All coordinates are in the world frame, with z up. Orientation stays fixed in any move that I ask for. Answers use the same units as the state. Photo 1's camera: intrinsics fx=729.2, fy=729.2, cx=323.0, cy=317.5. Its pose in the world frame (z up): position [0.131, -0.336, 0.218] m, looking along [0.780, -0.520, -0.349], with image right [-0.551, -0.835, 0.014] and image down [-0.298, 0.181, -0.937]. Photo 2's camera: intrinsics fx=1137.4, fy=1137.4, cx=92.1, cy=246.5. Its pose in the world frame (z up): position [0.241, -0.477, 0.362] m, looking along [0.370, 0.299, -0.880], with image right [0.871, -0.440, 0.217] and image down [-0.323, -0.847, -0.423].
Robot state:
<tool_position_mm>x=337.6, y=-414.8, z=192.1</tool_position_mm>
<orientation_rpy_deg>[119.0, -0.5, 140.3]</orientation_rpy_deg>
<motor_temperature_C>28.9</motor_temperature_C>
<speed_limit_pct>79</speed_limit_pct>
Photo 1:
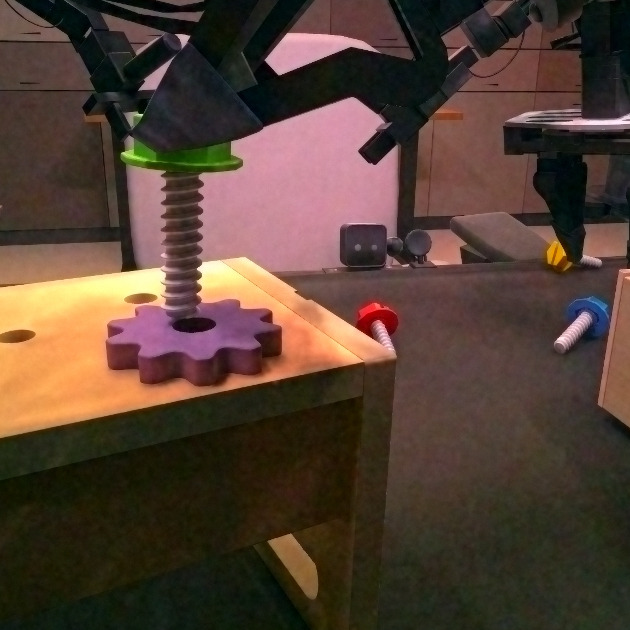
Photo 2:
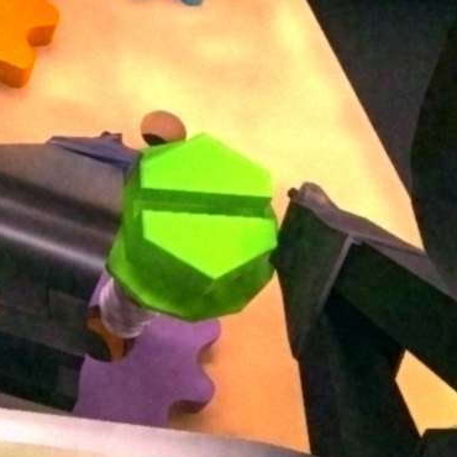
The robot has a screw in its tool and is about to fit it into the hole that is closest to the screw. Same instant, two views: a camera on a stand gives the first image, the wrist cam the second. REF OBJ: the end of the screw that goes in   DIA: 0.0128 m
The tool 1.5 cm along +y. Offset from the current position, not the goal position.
x=0.0, y=15.0, z=0.0
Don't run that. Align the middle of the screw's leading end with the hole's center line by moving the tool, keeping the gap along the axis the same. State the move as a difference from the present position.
x=-4.7, y=-1.6, z=0.0
